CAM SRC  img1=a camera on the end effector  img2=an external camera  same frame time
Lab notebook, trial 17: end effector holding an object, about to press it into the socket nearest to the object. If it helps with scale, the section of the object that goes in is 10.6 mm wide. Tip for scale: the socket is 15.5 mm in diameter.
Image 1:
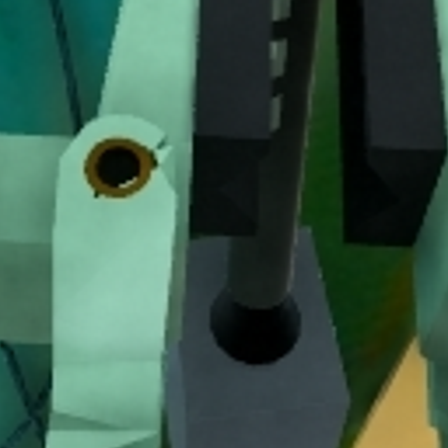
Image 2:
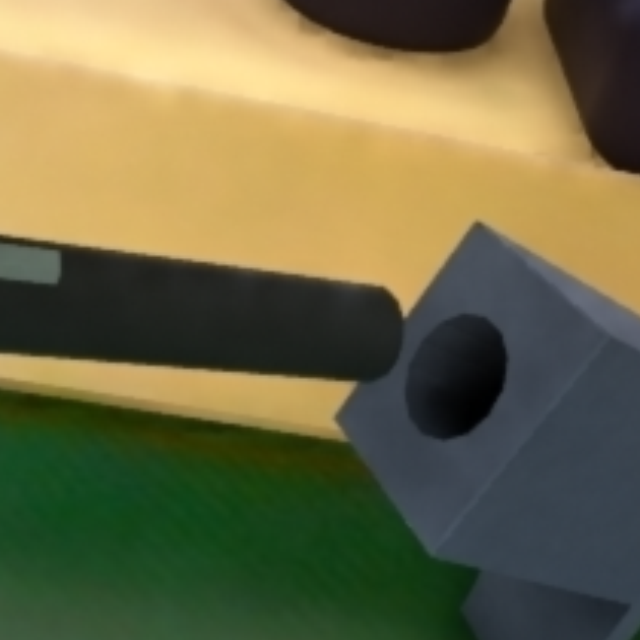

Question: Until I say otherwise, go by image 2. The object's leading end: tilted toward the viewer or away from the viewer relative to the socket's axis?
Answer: Toward
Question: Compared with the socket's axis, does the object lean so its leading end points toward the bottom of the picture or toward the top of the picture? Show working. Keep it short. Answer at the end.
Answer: Leading end at (382, 335)
30 mm back along its center line: (111, 306)
If it were straight, that would be at (149, 234)
The difference has a component of 82.1 px toward the bottom of the picture
At about 11.0 px/mm, that's 82.1 / 11.0 = 7.5 mm
Its rear end leans asin(7.5 / 30) = 14° that way, so its leading end points toward the top of the picture
=> Up
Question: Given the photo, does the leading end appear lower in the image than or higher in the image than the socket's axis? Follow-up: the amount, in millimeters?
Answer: Higher, 1.1 mm
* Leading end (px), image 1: (257, 288)
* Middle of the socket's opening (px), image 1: (255, 320)
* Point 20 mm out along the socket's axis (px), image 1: (263, 259)
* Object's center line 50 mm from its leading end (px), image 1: (281, 28)
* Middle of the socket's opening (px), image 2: (453, 376)
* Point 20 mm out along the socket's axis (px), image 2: (330, 324)
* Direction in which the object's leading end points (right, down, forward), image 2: [0.89, 0.05, 0.46]
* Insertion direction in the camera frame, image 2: [0.75, 0.25, 0.62]
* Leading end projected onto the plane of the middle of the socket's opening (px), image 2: (464, 370)
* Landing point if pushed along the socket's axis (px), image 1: (252, 329)
